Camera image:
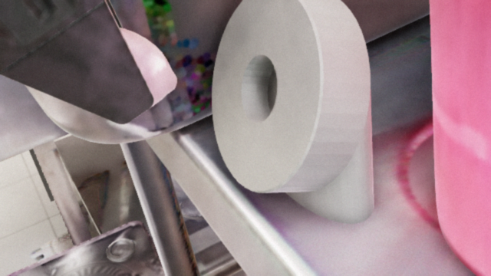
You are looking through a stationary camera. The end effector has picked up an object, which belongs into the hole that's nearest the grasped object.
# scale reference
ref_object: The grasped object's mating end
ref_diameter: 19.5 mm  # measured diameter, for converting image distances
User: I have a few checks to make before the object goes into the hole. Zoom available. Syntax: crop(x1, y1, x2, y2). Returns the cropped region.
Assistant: crop(100, 0, 300, 200)
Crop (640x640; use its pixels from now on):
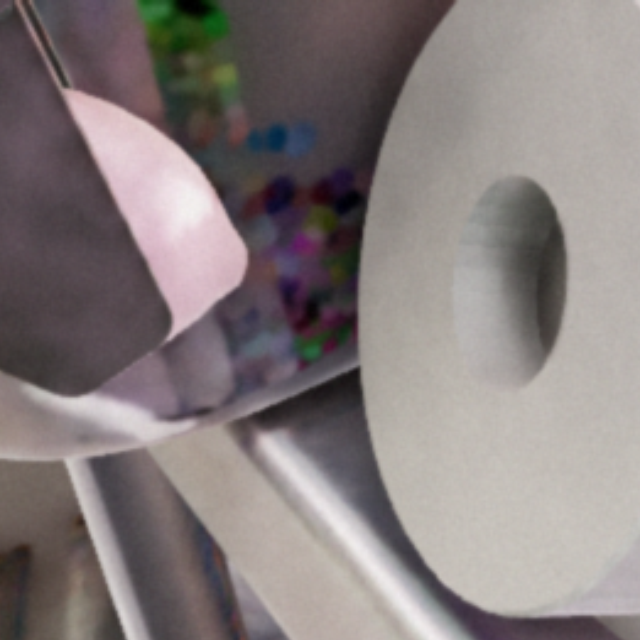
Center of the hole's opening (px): (507, 284)
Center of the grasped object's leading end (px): (240, 265)
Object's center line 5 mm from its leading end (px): (190, 255)
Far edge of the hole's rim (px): (452, 280)
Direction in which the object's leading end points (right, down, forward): [0.82, 0.13, 0.56]
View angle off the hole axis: 59 degrees
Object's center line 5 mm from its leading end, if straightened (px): (188, 262)
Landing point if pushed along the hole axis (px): (505, 284)
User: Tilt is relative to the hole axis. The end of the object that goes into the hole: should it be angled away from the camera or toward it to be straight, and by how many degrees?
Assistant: Toward the camera, 3°
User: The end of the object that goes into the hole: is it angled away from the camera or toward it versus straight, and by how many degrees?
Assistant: Away from the camera, 3°
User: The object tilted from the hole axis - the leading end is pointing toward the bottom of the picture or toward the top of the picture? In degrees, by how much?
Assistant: Down, 7 degrees
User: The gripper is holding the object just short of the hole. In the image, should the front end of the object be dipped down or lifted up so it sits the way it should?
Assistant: up
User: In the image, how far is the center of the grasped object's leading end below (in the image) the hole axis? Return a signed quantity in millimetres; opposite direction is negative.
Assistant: 0
